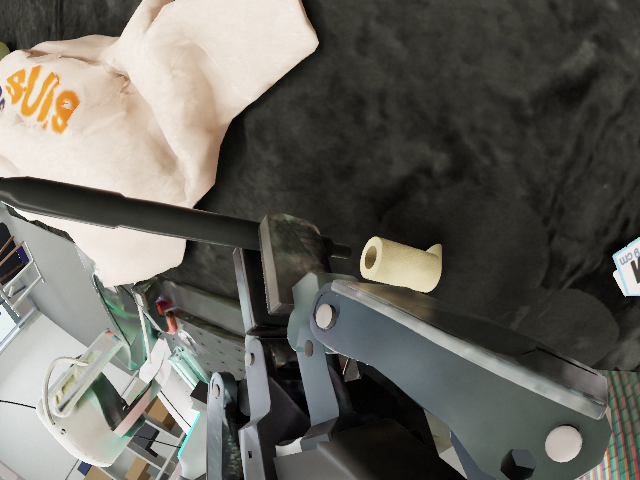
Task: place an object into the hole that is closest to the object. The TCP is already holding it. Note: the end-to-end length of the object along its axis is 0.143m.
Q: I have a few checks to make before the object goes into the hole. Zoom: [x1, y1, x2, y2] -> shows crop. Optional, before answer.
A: [290, 210, 390, 310]
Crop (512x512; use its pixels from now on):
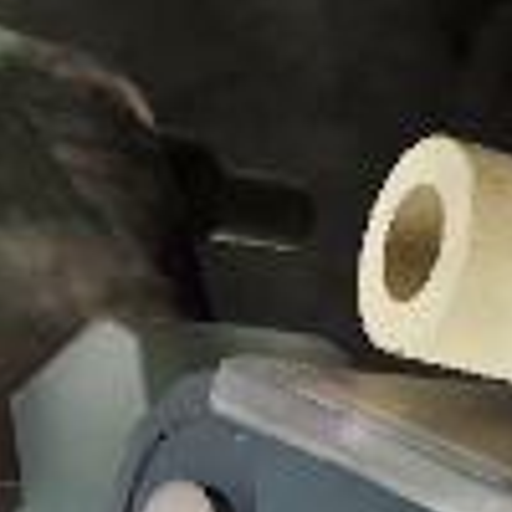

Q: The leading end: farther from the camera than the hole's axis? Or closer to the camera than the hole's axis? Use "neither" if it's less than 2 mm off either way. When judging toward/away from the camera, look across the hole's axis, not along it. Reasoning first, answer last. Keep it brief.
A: Leading end at (290, 214), hole at (412, 242)
Gap along the axis ≈ 12.3 mm
Pushed straight in, it lands at (413, 247)
Its miss has a component of 2.2 px closer to the camera
Scale that way ≈ 5.03 px/mm
Offset = 2.2 / 5.03 = 0.4 mm
=> neither

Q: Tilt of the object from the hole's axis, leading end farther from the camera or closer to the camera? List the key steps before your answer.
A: If it were straight, the object would be seen about 68° from end-on
It's seen about 46° from end-on
Its back end leans 68 - 46 = 22° closer to the camera, so its leading end points farther from the camera
=> Farther

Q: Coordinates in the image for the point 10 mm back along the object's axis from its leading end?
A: (204, 199)

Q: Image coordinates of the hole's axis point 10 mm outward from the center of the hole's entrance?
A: (313, 216)

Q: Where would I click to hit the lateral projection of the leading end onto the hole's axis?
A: (290, 209)

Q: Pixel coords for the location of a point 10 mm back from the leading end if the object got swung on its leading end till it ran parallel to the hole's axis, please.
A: (184, 186)
